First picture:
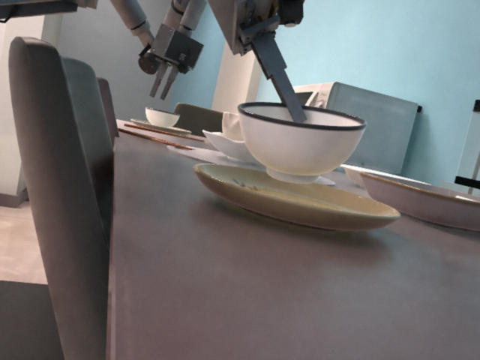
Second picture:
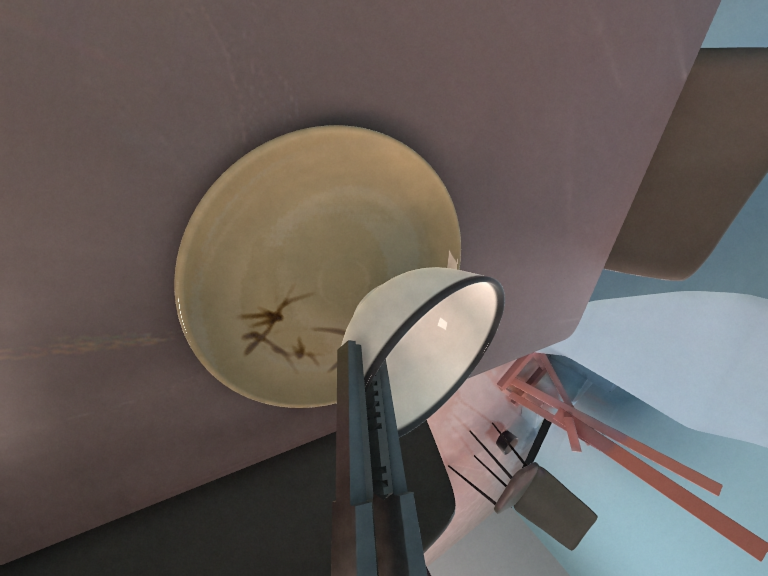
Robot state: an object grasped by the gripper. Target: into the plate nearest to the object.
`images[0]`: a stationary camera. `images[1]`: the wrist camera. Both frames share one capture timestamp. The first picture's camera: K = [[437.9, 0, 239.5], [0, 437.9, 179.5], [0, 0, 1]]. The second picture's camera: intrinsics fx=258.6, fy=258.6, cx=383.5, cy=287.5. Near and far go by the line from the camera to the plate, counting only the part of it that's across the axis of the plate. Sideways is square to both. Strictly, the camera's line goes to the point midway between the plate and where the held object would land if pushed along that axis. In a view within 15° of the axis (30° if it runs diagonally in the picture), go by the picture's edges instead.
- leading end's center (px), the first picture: [292, 175]
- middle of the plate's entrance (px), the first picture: [294, 186]
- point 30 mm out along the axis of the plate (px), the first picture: [302, 156]
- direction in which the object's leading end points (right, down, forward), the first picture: [-0.11, 0.95, 0.30]
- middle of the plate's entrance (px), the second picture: [356, 292]
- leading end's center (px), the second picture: [380, 311]
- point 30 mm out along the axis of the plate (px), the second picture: [376, 311]
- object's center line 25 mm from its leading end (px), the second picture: [402, 332]
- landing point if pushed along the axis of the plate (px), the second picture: [372, 304]
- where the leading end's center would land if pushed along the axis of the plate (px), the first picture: [289, 187]
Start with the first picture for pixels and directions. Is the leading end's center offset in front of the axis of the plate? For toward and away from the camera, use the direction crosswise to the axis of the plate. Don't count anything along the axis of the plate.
yes
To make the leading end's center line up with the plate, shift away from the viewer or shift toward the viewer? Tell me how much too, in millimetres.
away, 18.0 mm
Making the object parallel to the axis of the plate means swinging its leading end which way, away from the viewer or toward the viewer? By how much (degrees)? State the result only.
toward, 11.3°
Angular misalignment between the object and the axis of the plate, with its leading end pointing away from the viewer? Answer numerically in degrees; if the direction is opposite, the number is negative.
11.3
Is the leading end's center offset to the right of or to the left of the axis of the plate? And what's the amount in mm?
left, 5.0 mm
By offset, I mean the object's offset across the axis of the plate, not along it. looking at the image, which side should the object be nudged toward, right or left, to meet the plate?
right
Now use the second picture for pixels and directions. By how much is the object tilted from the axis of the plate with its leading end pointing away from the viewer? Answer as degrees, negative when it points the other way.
-12.0
